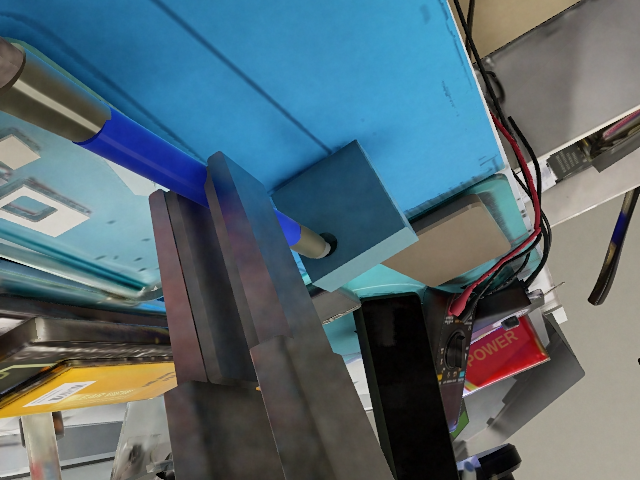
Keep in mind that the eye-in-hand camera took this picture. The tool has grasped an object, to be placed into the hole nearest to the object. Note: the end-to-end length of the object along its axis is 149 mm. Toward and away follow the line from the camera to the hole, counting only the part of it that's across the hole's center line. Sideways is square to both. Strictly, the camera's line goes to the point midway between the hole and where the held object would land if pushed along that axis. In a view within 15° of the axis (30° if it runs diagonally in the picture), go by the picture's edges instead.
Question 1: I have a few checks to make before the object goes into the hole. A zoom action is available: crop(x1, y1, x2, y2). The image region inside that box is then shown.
crop(260, 200, 370, 310)
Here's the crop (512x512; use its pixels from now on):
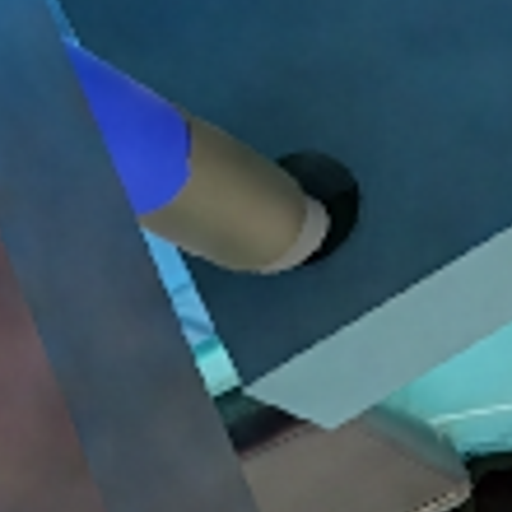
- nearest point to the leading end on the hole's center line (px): (255, 181)
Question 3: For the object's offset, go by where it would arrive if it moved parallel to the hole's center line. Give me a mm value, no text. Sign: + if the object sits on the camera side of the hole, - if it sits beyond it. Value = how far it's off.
4.3
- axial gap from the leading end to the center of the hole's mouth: 9.6 mm
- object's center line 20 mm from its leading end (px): (178, 177)
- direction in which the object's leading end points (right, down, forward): [0.37, 0.22, 0.90]
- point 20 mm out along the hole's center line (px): (202, 149)
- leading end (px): (280, 233)
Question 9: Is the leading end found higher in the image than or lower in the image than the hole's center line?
lower
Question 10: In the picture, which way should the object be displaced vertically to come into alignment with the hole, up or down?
Up
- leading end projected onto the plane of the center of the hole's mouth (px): (324, 259)
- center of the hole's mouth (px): (299, 208)
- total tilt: 1°
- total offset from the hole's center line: 5.0 mm
